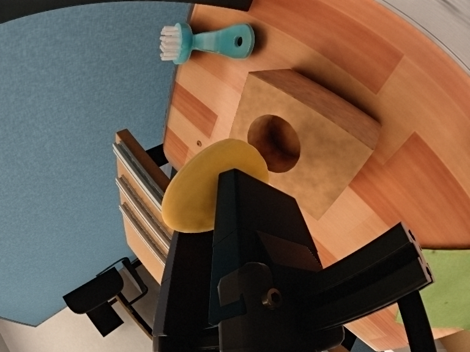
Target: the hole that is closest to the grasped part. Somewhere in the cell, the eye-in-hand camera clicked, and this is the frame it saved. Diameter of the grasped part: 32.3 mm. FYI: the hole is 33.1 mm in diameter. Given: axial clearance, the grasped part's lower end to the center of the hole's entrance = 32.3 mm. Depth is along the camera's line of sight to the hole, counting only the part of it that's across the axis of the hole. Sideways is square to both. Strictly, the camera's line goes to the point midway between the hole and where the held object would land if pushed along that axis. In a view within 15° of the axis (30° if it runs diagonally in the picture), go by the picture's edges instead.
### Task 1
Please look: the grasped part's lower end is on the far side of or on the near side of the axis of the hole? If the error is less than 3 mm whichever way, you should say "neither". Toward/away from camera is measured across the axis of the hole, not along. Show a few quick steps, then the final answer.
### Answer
Leading end at (235, 174), hole at (272, 144)
Gap along the axis ≈ 32.3 mm
Pushed straight in, it lands at (272, 150)
Its miss has a component of 2.7 px to the far side
Scale that way ≈ 1.47 px/mm
Offset = 2.7 / 1.47 = 1.8 mm
Answer: neither

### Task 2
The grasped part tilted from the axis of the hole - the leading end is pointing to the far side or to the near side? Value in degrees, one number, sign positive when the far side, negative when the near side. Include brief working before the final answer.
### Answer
If it were straight, the grasped part would be seen about 48° from end-on
It's seen about 35° from end-on
Its tail end leans 48 - 35 = 13° to the near side, so its leading end points to the far side
Answer: 13
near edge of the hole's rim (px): (294, 130)
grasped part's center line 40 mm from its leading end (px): (173, 215)
